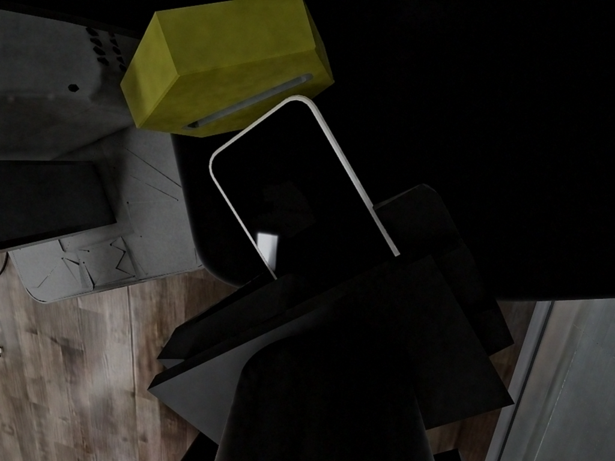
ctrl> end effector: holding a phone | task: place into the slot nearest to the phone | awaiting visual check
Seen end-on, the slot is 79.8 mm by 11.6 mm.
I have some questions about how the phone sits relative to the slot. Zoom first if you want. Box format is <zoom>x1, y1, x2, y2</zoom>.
<zoom>90, 0, 430, 340</zoom>
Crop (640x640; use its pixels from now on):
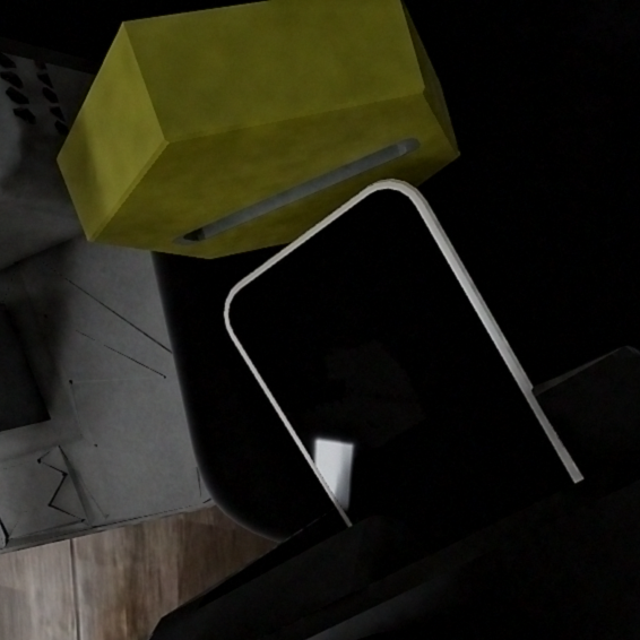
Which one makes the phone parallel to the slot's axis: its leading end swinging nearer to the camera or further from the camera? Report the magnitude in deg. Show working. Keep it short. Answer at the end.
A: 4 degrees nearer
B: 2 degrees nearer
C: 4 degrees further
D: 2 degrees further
If it were straight, the phone would be seen about 77° from end-on
It's seen about 73° from end-on
Its tail end leans 77 - 73 = 4° nearer to the camera, so its leading end points further from the camera
Answer: A
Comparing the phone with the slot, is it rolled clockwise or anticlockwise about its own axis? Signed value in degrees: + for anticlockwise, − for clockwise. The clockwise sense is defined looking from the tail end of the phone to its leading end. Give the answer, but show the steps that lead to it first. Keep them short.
Across its leading end, its midline runs from (229, 291) to (384, 176)
Matched to the slot, that would run from (230, 291) to (384, 176)
So it's rolled about 1° clockwise
Answer: -1
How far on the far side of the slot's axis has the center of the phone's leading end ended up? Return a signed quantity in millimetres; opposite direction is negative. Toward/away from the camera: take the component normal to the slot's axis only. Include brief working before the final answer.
Leading end at (303, 237), slot at (289, 196)
Gap along the axis ≈ 13.0 mm
Pushed straight in, it lands at (289, 196)
Its miss has a component of 0.3 px further from the camera
Scale that way ≈ 1.02 px/mm
Offset = 0.3 / 1.02 = 0.3 mm
Answer: +0.3
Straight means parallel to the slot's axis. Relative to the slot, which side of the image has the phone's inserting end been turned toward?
Left
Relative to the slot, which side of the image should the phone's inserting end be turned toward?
Right
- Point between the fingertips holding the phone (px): (441, 465)
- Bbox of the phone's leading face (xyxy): [226, 176, 386, 291]
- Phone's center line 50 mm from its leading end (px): (382, 370)
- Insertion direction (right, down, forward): [-0.30, -0.94, -0.15]
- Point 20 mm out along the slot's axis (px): (310, 258)
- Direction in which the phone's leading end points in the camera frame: [-0.51, -0.86, -0.08]
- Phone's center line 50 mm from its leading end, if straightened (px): (351, 384)
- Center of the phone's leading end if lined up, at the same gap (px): (303, 237)
